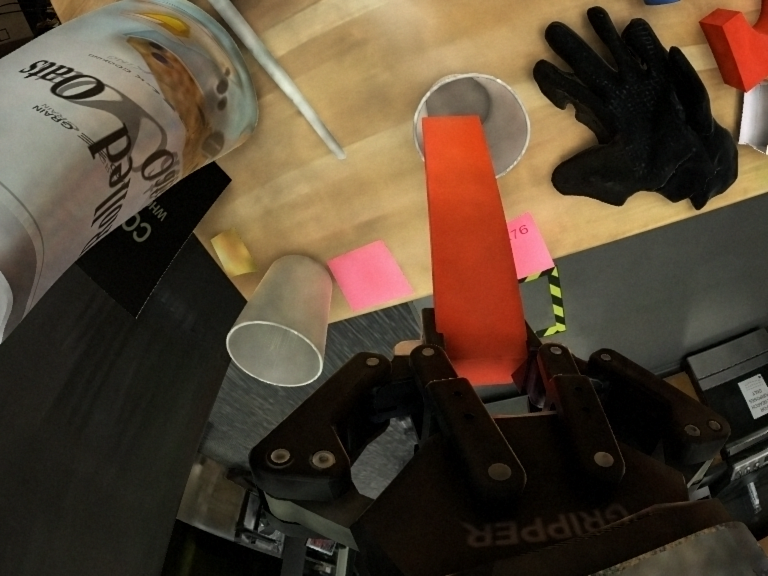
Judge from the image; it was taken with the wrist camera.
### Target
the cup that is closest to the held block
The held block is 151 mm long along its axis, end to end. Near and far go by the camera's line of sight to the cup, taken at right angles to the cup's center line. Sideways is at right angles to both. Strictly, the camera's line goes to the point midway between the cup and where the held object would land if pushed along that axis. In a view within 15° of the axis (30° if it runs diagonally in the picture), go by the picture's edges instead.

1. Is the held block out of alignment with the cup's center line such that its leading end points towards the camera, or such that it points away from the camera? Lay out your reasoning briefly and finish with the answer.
If it were straight, the held block would be seen about 18° from end-on
It's seen about 38° from end-on
Its rear end leans 38 - 18 = 20° away from the camera, so its leading end points towards the camera
So: Towards
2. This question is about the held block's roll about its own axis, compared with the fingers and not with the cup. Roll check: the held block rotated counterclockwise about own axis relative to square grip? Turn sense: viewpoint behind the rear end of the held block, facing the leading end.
Yes
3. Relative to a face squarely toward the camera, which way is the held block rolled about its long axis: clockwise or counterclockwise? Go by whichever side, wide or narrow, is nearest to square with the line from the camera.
Clockwise
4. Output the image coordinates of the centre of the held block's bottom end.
(450, 138)
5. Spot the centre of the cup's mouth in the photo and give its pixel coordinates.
(473, 131)
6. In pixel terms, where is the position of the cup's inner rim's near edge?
(451, 80)
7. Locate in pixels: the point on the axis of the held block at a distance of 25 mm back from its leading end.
(454, 164)
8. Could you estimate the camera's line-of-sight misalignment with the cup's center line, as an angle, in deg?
18
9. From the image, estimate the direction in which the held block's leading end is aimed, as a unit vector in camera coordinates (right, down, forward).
[0.02, -0.87, 0.50]
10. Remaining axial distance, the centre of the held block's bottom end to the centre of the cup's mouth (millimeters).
8.3 mm
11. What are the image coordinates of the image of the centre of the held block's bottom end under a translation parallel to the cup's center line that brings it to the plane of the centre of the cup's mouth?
(449, 135)
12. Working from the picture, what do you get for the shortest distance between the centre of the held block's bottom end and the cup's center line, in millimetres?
16.0
